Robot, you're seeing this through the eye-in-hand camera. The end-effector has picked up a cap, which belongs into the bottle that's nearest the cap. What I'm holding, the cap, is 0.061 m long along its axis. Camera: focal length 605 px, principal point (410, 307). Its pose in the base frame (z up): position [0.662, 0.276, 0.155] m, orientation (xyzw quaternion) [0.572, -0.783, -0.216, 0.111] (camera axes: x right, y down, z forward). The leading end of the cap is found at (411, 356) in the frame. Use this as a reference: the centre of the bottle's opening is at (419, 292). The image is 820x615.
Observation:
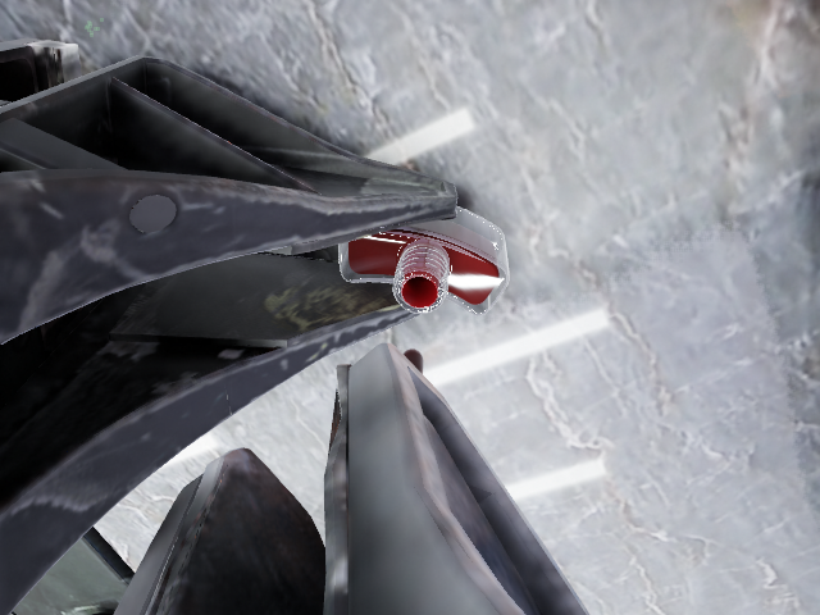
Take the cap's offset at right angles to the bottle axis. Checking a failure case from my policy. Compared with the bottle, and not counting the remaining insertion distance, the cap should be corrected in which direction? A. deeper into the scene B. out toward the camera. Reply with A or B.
A

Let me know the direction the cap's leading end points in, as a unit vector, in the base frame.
[0.02, 0.09, -1.00]

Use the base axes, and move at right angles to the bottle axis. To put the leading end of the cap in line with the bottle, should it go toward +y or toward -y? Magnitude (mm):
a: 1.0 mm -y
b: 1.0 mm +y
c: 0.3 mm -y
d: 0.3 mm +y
b

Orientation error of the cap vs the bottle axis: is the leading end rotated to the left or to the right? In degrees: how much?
Hard to tell from this view: somewhere between 30 deg left and 6 deg right. I'd look again from closer, or from another side.

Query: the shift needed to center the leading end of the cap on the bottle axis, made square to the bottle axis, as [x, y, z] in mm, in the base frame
[-1.7, 1.0, 0.0]

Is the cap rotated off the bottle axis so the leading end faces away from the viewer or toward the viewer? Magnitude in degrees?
Can't tell exactly from this view: somewhere between 22 deg toward and 14 deg away. A closer look or another angle would help.

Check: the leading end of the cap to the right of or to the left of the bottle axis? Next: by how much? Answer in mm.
0.2 mm right
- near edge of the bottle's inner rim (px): (421, 276)
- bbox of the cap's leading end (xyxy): [400, 346, 423, 366]
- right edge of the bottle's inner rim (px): (436, 294)
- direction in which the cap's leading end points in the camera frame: [-0.02, -0.46, 0.89]
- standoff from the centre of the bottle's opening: 28.4 mm
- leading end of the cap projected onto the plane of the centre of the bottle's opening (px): (421, 284)
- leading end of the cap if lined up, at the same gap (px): (409, 366)
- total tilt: 5 deg
